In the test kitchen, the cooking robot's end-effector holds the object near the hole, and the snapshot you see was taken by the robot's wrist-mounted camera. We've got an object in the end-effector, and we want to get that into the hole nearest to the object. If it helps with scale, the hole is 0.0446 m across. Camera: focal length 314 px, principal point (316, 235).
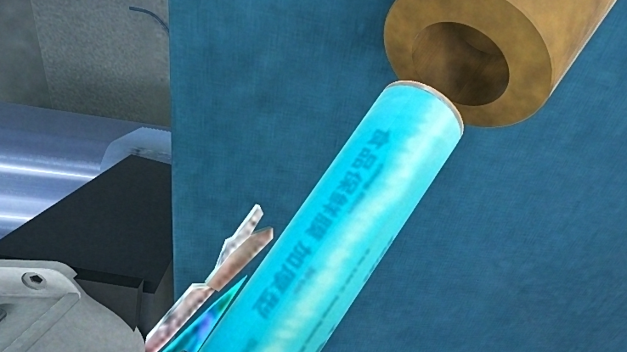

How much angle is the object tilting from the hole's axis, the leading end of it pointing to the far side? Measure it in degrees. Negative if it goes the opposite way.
4
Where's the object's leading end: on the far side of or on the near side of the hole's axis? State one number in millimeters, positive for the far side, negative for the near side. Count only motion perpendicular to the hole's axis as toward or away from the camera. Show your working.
Leading end at (421, 114), hole at (456, 68)
Gap along the axis ≈ 19.8 mm
Pushed straight in, it lands at (445, 80)
Its miss has a component of 15.8 px to the far side
Scale that way ≈ 1.54 px/mm
Offset = 15.8 / 1.54 = 10.3 mm
Final answer: 10.3
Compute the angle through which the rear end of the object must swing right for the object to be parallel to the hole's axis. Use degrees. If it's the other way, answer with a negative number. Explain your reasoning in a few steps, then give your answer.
Leading end at (421, 114)
50 mm back along its center line: (362, 200)
If it were straight, that would be at (359, 201)
The difference has a component of 2.0 px right
At about 2.2 px/mm, that's 2.0 / 2.2 = 0.9 mm
Its rear end leans asin(0.9 / 50) = 1° that way, so its leading end points left
Final answer: -1
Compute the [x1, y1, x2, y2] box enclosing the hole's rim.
[411, 21, 509, 105]
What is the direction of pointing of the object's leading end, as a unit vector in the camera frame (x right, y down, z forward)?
[0.57, -0.82, 0.11]
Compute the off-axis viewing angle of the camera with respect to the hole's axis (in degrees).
54°
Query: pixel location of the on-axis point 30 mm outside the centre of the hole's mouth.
(417, 123)
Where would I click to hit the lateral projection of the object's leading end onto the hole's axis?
(430, 105)
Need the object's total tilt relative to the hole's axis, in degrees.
4°
